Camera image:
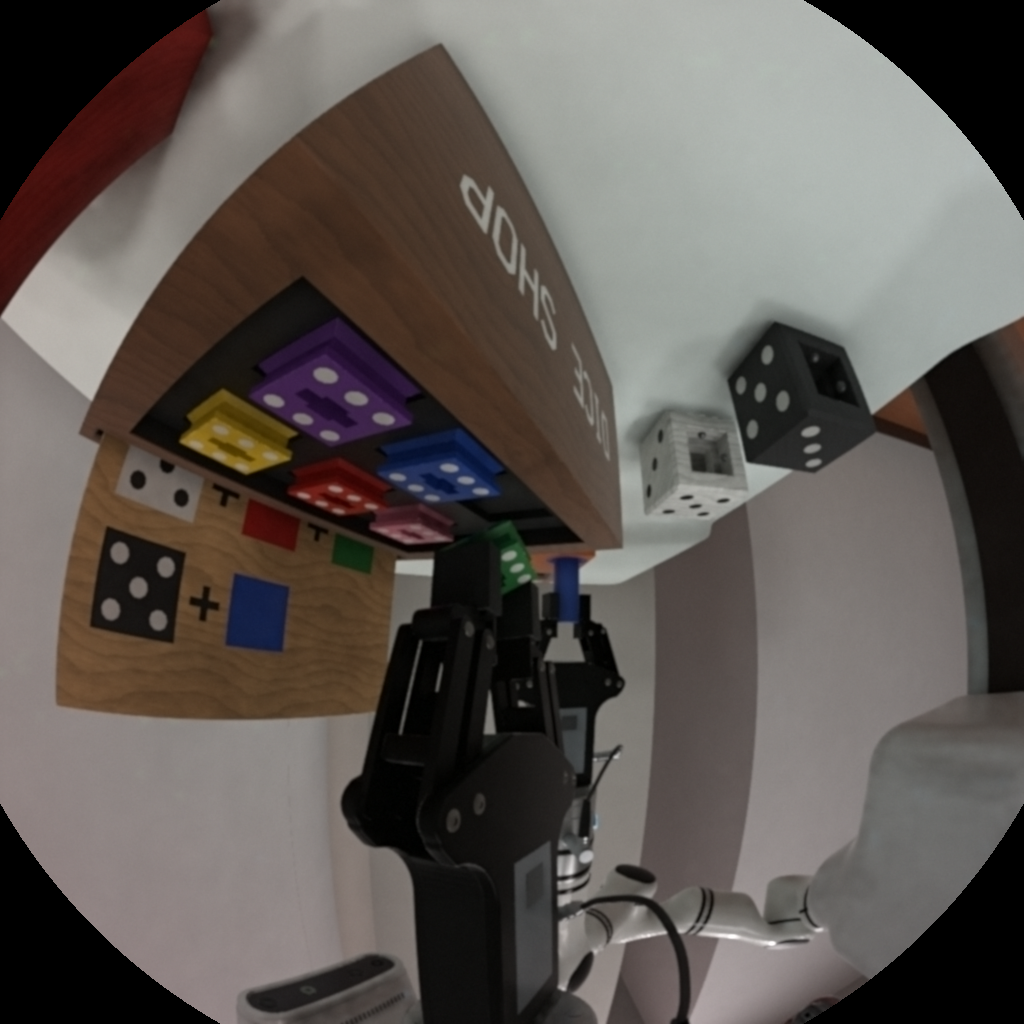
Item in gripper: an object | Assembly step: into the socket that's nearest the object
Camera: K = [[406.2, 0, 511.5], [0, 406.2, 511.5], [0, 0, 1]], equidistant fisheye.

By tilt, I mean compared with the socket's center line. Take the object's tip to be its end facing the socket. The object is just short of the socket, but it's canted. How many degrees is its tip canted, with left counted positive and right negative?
+19°
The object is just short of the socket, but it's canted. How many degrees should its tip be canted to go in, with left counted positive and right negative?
-19°
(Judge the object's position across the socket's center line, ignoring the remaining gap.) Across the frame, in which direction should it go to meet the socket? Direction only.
right
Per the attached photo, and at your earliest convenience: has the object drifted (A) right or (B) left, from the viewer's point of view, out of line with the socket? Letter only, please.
B
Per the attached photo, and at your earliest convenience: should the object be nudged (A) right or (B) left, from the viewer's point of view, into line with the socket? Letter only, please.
A
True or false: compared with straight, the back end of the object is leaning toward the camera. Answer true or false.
true
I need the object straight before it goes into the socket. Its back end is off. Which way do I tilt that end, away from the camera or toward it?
Away from the camera.
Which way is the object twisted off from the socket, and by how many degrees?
Clockwise, 9°
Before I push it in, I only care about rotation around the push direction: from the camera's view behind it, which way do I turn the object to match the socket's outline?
Counterclockwise
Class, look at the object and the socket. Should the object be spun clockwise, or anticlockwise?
anticlockwise
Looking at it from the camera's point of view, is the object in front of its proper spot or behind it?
front
